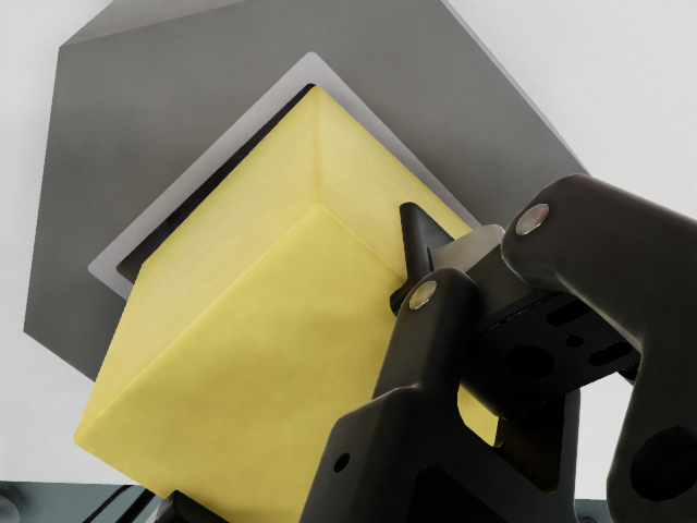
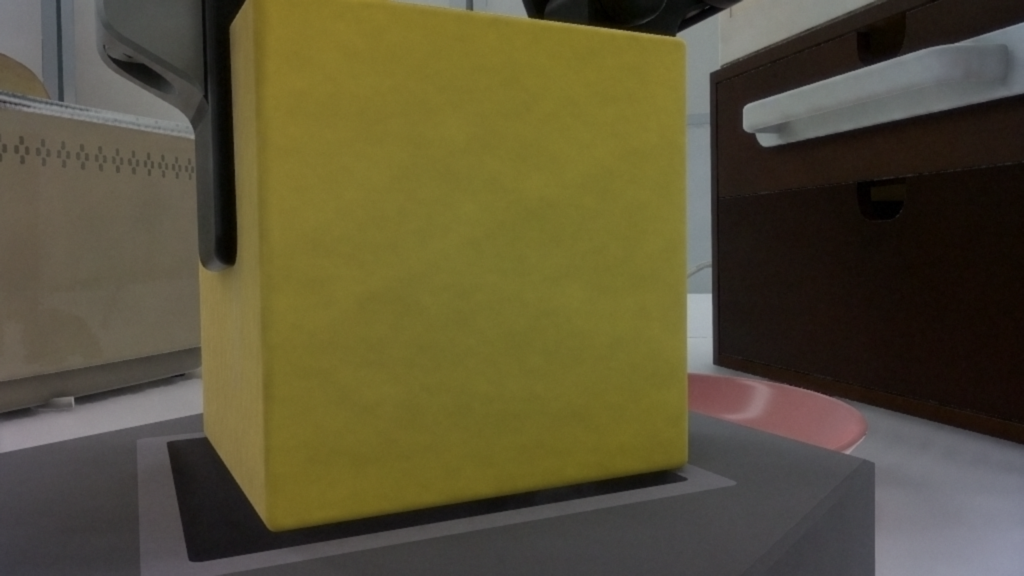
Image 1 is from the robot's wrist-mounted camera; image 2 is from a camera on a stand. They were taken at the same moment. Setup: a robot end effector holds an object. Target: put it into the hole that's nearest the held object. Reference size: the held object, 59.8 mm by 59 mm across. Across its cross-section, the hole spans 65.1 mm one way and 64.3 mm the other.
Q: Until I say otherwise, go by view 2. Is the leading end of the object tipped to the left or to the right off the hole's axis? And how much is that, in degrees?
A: Left, 1 degree
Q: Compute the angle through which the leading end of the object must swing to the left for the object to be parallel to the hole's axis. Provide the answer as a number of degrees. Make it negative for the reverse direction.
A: -1
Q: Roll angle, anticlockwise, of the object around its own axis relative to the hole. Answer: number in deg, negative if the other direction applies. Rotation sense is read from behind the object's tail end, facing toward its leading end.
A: +2
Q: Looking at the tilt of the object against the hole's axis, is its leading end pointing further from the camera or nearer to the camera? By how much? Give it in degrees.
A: 0 degrees
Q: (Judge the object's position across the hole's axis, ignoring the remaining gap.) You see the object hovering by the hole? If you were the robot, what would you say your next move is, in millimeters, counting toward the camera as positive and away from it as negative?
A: +1.7 mm
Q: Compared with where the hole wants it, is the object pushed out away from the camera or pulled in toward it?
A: Pushed out
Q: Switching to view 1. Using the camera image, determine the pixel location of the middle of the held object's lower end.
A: (320, 258)
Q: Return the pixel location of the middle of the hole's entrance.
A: (308, 270)
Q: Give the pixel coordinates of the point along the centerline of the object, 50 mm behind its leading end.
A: (322, 390)
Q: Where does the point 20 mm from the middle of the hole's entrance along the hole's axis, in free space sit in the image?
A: (306, 316)
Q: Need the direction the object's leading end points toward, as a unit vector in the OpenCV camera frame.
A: [-0.04, -0.48, 0.88]
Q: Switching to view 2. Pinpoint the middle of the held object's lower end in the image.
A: (423, 450)
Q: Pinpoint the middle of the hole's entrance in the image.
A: (397, 458)
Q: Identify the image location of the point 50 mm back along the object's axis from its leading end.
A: (418, 135)
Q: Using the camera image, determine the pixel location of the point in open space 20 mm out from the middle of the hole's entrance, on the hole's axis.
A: (393, 331)
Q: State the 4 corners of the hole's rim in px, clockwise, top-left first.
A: (166, 441), (503, 404), (692, 480), (189, 564)
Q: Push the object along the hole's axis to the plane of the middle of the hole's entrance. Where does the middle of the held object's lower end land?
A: (424, 454)
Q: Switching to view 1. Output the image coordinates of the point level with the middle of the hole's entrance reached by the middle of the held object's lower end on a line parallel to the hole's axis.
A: (320, 257)
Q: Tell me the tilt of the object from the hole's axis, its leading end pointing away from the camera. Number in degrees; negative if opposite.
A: +1
